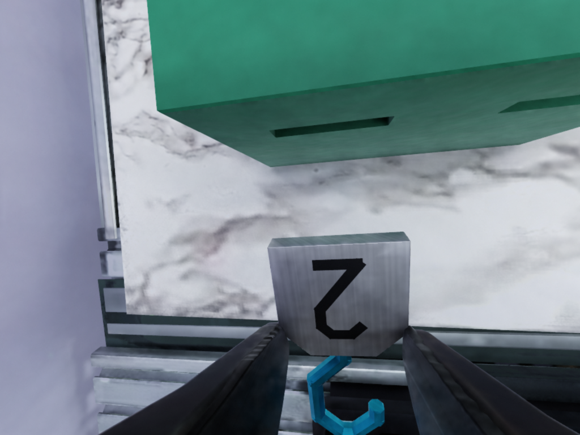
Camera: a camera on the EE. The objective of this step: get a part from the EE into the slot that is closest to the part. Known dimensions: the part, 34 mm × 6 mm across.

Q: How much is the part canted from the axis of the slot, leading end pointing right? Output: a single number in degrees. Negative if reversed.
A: 0
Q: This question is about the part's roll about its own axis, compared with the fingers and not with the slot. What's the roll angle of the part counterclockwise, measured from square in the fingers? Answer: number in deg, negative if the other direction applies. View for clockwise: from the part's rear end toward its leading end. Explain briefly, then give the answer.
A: Across its leading end, its midline runs from (269, 242) to (407, 235)
Square in the fingers, that would run from (269, 241) to (408, 236)
So it's rolled about 2° clockwise
So: -2
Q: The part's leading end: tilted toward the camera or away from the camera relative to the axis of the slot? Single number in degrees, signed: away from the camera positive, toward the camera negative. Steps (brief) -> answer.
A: Leading end at (335, 239)
50 mm back along its center line: (345, 390)
If it were straight, that would be at (346, 430)
The difference has a component of 34.1 px away from the camera
At about 2.71 px/mm, that's 34.1 / 2.71 = 12.6 mm
Its rear end leans asin(12.6 / 50) = 15° that way, so its leading end points toward the camera
So: -15
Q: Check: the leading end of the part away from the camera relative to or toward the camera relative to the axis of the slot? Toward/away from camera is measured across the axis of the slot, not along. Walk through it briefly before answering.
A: Leading end at (335, 239), slot at (329, 127)
Gap along the axis ≈ 33.1 mm
Pushed straight in, it lands at (327, 103)
Its miss has a component of 23.6 px toward the camera
Scale that way ≈ 1.06 px/mm
Offset = 23.6 / 1.06 = 22.3 mm
So: Toward
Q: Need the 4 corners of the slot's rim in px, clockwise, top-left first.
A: (268, 130), (394, 115), (388, 125), (275, 137)
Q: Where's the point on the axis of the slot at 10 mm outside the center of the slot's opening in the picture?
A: (331, 158)
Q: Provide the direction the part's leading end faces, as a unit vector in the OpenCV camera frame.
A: [-0.11, -0.95, -0.30]
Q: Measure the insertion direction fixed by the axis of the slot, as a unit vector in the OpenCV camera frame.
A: [-0.07, -1.00, -0.06]
